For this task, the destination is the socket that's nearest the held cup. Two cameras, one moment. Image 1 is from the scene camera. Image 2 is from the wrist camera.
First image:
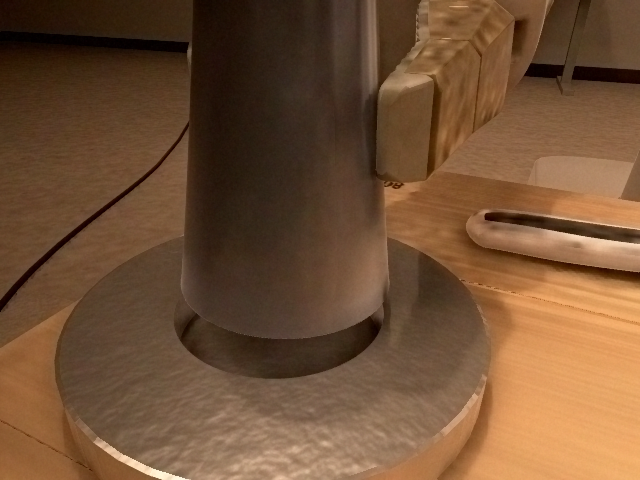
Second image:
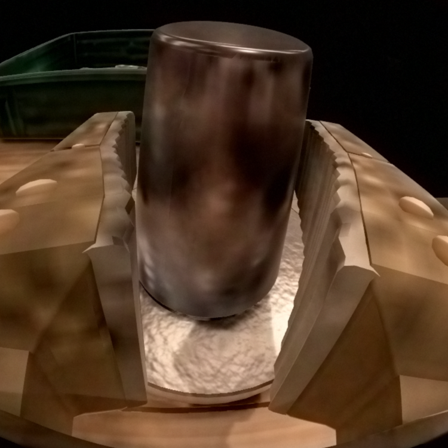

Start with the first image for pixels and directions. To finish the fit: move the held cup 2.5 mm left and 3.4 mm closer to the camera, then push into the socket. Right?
Yes. It's already straight, so go ahead.
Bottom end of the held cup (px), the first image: [286, 275]
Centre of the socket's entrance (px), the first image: [280, 304]
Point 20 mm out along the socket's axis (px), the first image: [279, 257]
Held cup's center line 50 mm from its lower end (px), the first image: [287, 141]
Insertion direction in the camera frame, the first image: [-0.02, 0.89, 0.46]
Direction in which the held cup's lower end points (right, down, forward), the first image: [-0.04, 0.90, 0.44]
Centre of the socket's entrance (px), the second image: [205, 257]
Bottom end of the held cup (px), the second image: [207, 251]
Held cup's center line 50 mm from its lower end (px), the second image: [216, 171]
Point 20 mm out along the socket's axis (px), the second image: [209, 232]
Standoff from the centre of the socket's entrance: 10.3 mm
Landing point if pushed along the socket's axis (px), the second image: [205, 263]
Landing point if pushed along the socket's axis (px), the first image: [286, 299]
